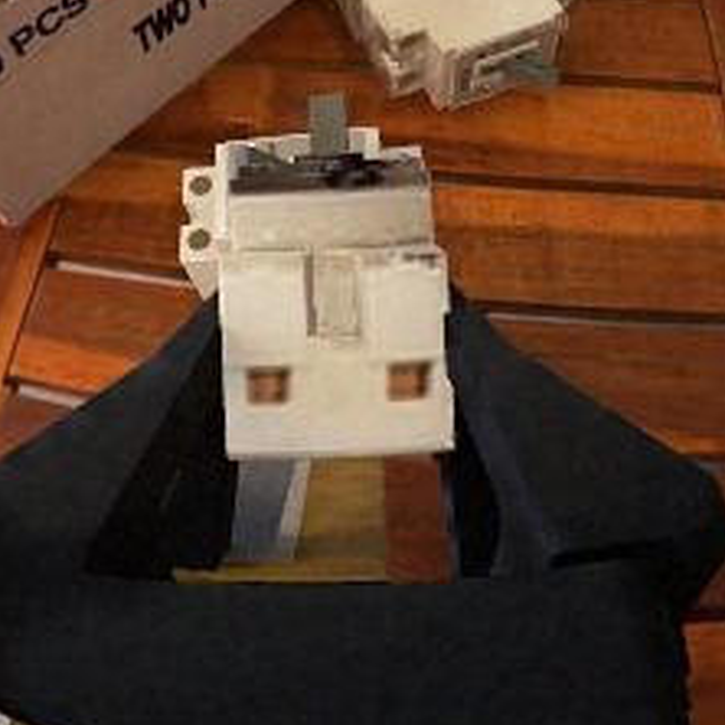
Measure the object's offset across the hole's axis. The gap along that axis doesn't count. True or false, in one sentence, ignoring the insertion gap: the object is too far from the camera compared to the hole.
False, it is not too far from the camera.

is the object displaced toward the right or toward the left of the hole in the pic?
toward the right

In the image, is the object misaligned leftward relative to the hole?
No

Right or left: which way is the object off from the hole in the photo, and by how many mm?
Right, 28.5 mm

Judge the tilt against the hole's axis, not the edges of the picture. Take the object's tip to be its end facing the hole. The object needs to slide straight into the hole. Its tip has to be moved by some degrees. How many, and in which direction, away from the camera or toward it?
5 degrees, toward the camera.

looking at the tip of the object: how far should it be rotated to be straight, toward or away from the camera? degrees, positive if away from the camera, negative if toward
-5°

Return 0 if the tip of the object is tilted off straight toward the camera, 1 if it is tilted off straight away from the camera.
1
